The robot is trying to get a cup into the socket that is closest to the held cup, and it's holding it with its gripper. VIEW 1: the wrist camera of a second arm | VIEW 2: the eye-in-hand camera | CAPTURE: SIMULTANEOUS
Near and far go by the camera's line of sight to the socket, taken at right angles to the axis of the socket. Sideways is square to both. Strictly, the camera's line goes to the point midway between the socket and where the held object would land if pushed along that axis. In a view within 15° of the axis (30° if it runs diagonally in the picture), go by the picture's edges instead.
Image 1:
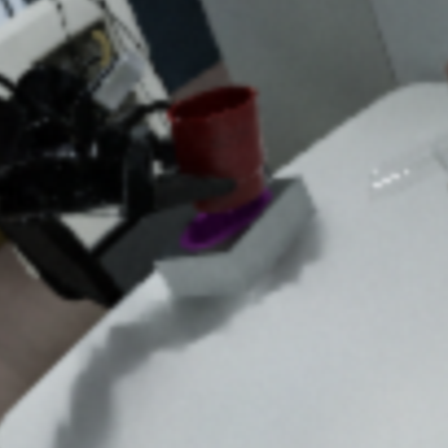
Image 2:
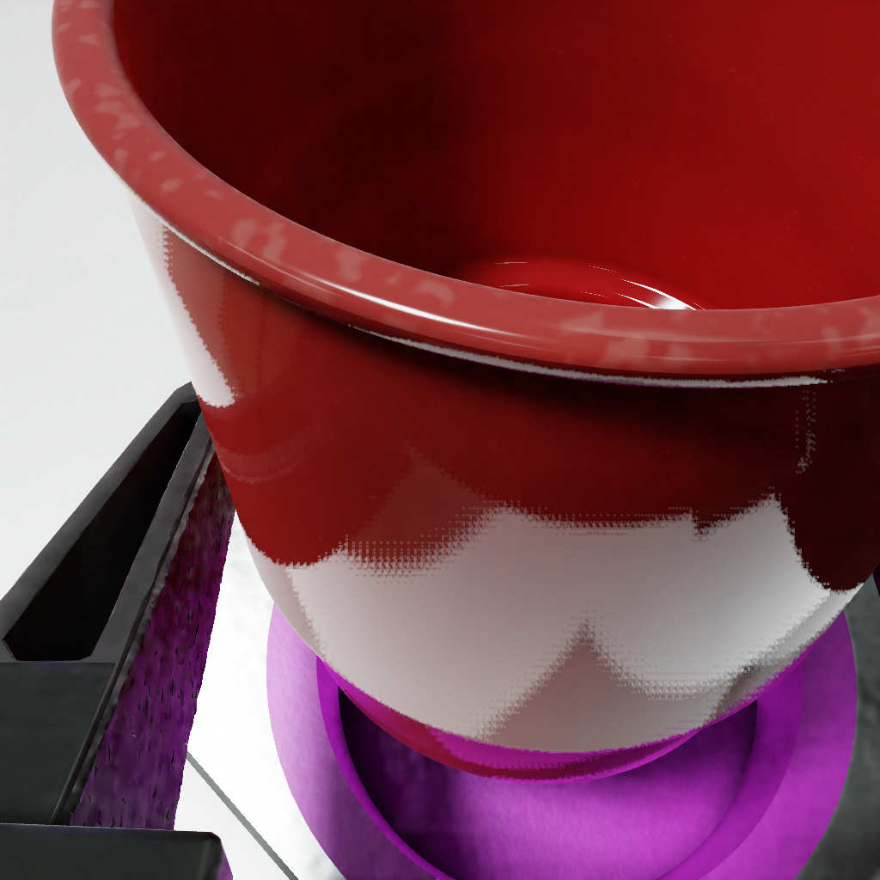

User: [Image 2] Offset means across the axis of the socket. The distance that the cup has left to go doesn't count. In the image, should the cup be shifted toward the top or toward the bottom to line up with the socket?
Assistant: Toward the bottom
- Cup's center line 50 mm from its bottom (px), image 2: (564, 315)
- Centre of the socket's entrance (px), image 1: (224, 217)
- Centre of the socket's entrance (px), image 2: (556, 646)
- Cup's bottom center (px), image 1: (228, 195)
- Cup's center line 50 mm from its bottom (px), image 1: (218, 143)
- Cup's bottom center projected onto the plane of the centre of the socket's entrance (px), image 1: (235, 209)

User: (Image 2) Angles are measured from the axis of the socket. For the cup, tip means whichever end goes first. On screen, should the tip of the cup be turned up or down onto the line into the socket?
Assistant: up

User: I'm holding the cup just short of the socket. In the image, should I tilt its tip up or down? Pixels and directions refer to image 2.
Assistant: Up
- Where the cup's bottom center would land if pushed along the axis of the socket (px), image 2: (523, 578)
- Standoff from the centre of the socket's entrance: 14.9 mm
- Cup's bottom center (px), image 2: (528, 553)
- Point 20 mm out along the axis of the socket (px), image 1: (215, 198)

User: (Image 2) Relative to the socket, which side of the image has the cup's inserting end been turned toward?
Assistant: Left
